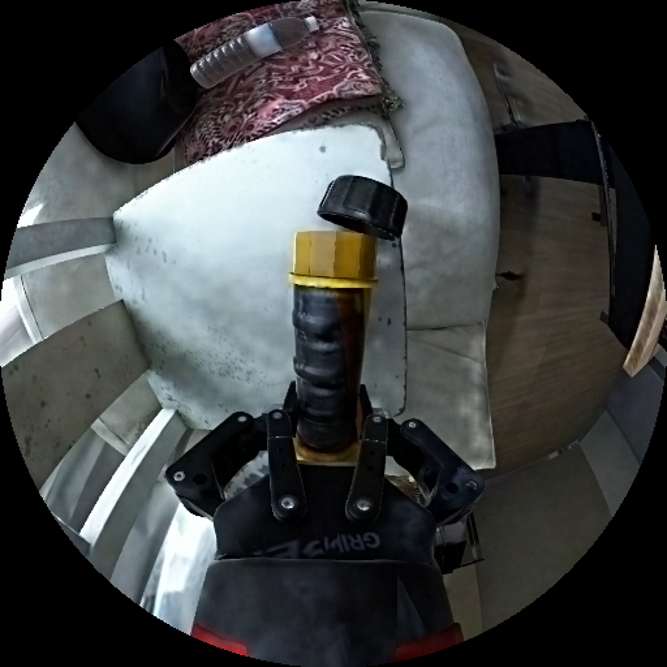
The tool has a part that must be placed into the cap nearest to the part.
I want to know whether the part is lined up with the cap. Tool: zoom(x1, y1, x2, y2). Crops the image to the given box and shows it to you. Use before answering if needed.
zoom(120, 160, 450, 490)
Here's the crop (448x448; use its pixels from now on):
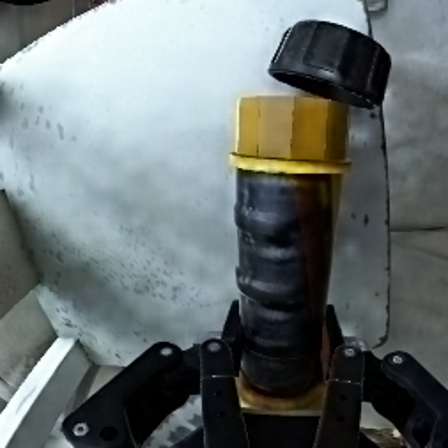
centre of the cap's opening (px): [323, 90]
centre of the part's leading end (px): [294, 102]
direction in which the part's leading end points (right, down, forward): [0.06, -0.94, -0.33]
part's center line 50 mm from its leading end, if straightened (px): [258, 215]
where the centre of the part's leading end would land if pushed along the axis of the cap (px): [302, 79]

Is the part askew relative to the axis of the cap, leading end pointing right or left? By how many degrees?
left, 15°

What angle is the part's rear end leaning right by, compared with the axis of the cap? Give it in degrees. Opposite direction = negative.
15

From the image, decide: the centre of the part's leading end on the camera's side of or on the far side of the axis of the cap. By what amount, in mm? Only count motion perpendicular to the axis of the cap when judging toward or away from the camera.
Can't tell exactly from this view: somewhere between 25.0 mm to the camera's side and 1.0 mm to the camera's side. A closer look or another angle would help.
